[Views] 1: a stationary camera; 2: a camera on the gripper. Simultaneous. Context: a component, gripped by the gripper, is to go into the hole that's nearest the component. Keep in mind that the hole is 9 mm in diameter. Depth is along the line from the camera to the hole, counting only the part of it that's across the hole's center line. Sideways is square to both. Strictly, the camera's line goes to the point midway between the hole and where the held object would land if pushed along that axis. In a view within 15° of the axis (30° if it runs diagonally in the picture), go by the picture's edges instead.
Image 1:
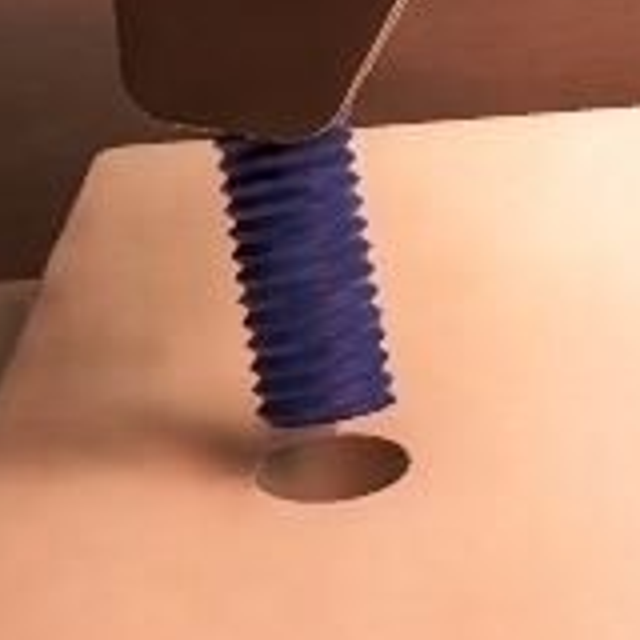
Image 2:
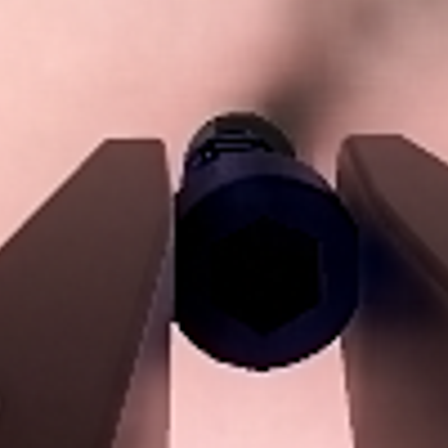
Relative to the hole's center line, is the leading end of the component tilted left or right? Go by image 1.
right
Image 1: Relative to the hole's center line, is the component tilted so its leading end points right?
yes
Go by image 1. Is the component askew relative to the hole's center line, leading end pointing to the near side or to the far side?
near side
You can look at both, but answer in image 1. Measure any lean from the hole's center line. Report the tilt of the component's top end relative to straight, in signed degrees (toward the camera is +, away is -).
-13.2°
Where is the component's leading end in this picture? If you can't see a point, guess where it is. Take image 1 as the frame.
(327, 411)
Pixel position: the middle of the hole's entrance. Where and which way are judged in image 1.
(331, 465)
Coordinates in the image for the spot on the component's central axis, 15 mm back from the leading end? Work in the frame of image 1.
(286, 155)
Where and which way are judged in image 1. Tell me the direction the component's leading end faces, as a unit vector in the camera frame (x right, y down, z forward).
[0.16, 0.99, 0.04]
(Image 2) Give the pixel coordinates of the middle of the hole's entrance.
(240, 168)
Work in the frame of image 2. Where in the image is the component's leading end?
(232, 181)
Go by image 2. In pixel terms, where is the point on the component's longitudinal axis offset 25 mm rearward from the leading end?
(260, 260)
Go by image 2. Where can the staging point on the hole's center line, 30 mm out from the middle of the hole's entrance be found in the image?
(168, 298)
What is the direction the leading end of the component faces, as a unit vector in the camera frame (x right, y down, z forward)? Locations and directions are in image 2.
[0.06, -0.06, 1.00]
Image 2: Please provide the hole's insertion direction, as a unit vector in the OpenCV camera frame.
[0.28, -0.14, 0.95]
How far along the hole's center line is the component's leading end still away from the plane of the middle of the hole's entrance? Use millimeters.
3.4 mm
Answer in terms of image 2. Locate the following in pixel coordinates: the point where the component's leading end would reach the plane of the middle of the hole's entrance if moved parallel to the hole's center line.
(238, 169)
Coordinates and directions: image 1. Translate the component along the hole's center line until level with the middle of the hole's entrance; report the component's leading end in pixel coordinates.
(332, 465)
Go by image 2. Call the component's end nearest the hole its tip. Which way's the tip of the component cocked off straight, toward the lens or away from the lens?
Away
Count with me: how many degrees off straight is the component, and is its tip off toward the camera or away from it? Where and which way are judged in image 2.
10.4 degrees, away from the camera.
